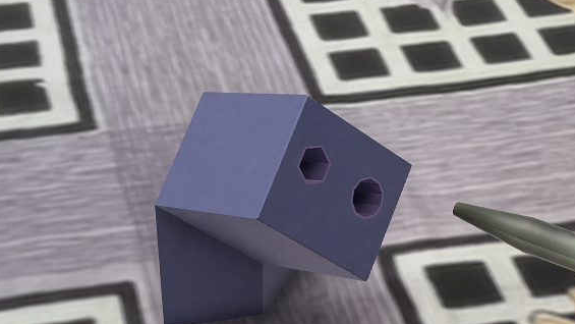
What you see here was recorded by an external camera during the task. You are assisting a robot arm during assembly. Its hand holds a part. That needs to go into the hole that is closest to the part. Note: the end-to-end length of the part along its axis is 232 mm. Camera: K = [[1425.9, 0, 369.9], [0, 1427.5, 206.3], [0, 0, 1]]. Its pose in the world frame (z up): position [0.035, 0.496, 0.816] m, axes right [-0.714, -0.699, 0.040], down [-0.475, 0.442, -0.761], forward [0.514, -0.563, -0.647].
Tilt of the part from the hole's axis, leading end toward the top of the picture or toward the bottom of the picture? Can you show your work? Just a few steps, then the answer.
Leading end at (455, 208)
10 mm back along its center line: (504, 226)
If it were straight, that would be at (496, 212)
The difference has a component of 12.9 px toward the bottom of the picture
At about 5.72 px/mm, that's 12.9 / 5.72 = 2.3 mm
Its tail end leans asin(2.3 / 10) = 13° that way, so its leading end points toward the top of the picture
Answer: Up
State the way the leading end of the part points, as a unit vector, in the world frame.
[0.98, 0.19, -0.08]
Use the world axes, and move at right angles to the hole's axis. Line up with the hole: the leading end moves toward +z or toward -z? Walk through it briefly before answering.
Move toward the bottom of the picture ≈ -0.2 mm, along [-0.39, 0.51, -0.76]
Move further from the camera ≈ 2.5 mm, along [-0.23, -0.86, -0.46]
z: -0.2 × -0.76 + 2.5 × -0.46 = -1.0 mm
Answer: -z
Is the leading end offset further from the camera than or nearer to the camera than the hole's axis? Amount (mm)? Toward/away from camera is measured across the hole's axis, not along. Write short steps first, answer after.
Leading end at (455, 208), hole at (367, 197)
Gap along the axis ≈ 27.1 mm
Pushed straight in, it lands at (357, 197)
Its miss has a component of 9.6 px nearer to the camera
Scale that way ≈ 3.9 px/mm
Offset = 9.6 / 3.9 = 2.5 mm
Answer: Nearer, 2.5 mm
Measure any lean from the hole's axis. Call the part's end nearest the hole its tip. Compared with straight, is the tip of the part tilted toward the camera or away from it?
The tip is tilted 21° toward the camera.
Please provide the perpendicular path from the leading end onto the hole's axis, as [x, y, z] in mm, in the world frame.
[-0.5, -2.2, -1.0]
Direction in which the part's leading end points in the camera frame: [-0.83, -0.32, 0.45]
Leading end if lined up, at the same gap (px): (465, 208)
